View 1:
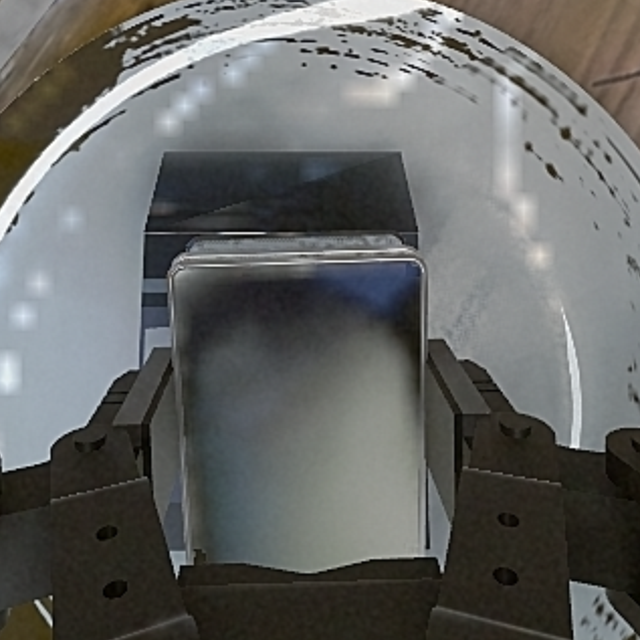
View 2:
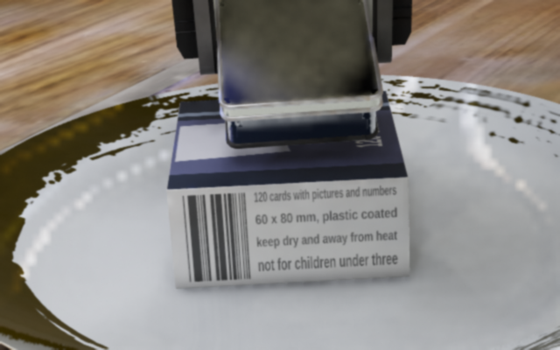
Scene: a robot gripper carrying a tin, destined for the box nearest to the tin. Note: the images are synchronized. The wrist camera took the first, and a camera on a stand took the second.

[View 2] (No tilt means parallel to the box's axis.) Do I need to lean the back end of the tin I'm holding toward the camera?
No.
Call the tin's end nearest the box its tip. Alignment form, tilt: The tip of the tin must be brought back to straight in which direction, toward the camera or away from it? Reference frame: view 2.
The tip must be brought back 21° toward the camera.
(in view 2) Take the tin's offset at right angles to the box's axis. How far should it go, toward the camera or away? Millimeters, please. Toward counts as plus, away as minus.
+5.3 mm
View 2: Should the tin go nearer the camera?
Yes
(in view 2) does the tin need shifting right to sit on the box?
no
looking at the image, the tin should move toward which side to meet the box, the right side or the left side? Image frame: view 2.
the left side
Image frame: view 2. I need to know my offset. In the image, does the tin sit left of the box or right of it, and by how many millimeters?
Right of it, 4.7 mm
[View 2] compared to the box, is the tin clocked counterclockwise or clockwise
counterclockwise
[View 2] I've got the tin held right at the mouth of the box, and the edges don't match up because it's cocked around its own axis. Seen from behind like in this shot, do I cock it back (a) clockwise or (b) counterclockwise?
a
